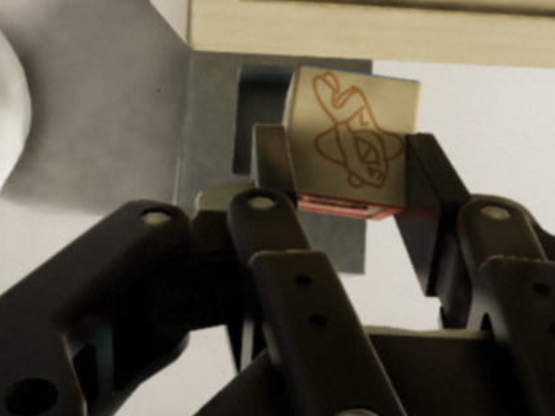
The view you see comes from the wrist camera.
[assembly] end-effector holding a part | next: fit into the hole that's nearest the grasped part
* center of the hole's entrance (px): (290, 121)
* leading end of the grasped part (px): (333, 157)
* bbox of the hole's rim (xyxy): [231, 63, 348, 181]
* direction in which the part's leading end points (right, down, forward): [-0.01, 0.13, 0.99]
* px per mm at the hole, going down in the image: 3.1
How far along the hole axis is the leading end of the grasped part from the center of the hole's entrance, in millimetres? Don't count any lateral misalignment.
Unclear when looking along the axis: roughly 24 to 49 mm. A side view would help.
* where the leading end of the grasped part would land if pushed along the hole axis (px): (318, 178)
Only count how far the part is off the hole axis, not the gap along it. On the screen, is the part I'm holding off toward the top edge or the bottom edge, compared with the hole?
bottom
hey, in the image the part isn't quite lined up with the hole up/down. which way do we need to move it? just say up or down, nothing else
up
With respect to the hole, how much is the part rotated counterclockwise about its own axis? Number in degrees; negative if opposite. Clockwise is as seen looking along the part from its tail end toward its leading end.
-4.7
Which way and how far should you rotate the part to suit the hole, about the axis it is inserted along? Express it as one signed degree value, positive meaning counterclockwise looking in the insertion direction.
+4.7°
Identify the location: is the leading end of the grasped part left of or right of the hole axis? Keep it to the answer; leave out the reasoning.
right
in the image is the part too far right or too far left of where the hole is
too far right
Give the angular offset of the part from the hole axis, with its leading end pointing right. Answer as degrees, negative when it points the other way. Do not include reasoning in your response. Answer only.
0.3
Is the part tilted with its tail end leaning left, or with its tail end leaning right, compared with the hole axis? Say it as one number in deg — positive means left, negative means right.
0.3
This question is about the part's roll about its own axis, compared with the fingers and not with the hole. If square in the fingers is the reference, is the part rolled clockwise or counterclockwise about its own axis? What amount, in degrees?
clockwise, 6.5°
